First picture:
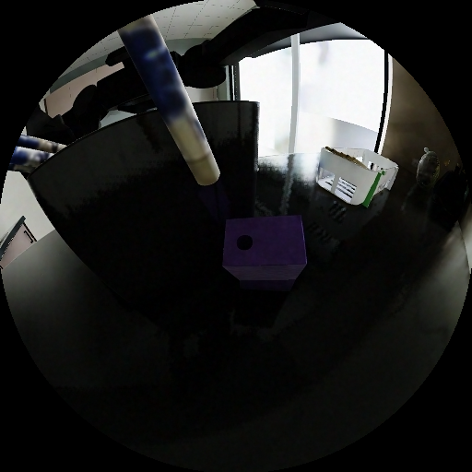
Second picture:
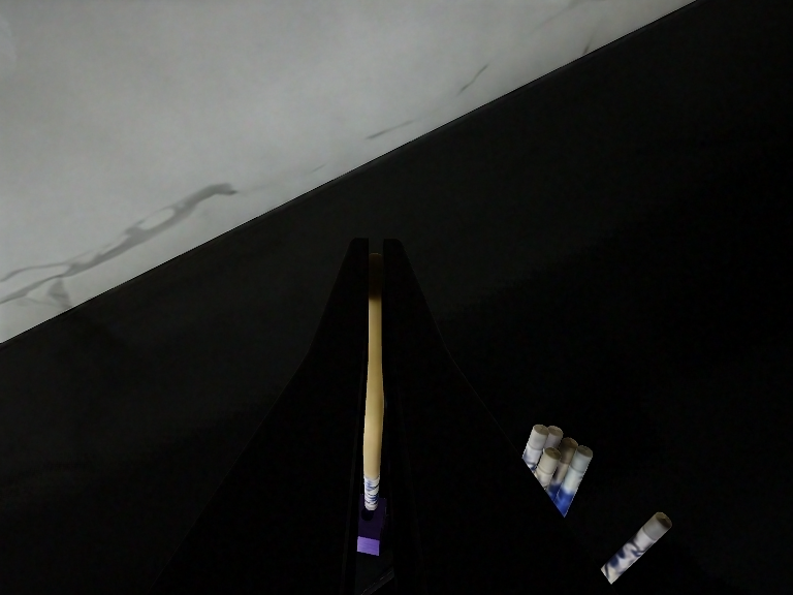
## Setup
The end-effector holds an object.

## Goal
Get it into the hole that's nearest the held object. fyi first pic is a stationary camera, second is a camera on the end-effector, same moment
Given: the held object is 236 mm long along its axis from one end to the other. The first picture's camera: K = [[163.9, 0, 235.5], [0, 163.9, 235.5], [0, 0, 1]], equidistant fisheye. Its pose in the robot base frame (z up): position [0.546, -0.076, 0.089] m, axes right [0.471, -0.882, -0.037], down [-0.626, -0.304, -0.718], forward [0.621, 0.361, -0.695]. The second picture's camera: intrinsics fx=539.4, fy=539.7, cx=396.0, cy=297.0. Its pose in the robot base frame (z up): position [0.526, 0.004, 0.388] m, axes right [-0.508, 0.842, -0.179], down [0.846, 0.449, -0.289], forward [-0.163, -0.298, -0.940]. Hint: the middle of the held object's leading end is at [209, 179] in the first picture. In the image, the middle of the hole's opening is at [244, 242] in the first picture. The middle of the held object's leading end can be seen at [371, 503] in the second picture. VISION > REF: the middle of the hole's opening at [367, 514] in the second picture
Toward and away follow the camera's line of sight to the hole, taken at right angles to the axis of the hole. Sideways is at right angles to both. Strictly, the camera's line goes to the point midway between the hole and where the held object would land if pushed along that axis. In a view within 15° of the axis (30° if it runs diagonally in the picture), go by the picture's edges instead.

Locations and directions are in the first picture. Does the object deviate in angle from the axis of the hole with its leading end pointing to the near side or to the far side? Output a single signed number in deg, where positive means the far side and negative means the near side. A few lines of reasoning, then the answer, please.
If it were straight, the object would be seen about 50° from end-on
It's seen about 55° from end-on
Its back end leans 55 - 50 = 5° to the far side, so its leading end points to the near side
Answer: -5

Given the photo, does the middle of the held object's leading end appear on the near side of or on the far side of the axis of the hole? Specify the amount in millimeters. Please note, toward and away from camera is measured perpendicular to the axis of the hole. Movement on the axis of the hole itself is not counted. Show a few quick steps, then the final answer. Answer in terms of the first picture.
The first picture: leading end at [209, 179], hole at [244, 242]
The second picture: leading end at [371, 503], hole at [367, 514]
Let g be the gap along the axis, d the offset away from the first picture's camera, and s the offset to the right in the first picture
s ≈ -1.6 mm
In the first picture it looks 21.6 mm out along the axis: 0.42 g + 0.91 d + 0.02 s = 21.6
In the second picture it looks 5.3 mm out along the axis: 0.26 g - 0.95 d - 0.19 s = 5.3
Solving: g = 39.5 mm, d = 5.5 mm
Answer: 5.5 mm to the far side

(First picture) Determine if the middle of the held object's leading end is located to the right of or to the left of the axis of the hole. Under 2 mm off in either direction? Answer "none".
none
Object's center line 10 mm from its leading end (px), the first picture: [196, 152]
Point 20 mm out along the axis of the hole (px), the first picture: [235, 222]
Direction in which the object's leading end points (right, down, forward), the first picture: [0.24, 0.49, 0.84]
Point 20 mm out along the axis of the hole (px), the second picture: [366, 505]
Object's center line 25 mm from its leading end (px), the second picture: [371, 494]
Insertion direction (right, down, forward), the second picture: [-0.03, 0.60, 0.80]
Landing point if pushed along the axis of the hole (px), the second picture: [371, 522]
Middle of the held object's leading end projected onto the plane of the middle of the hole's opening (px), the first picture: [237, 234]
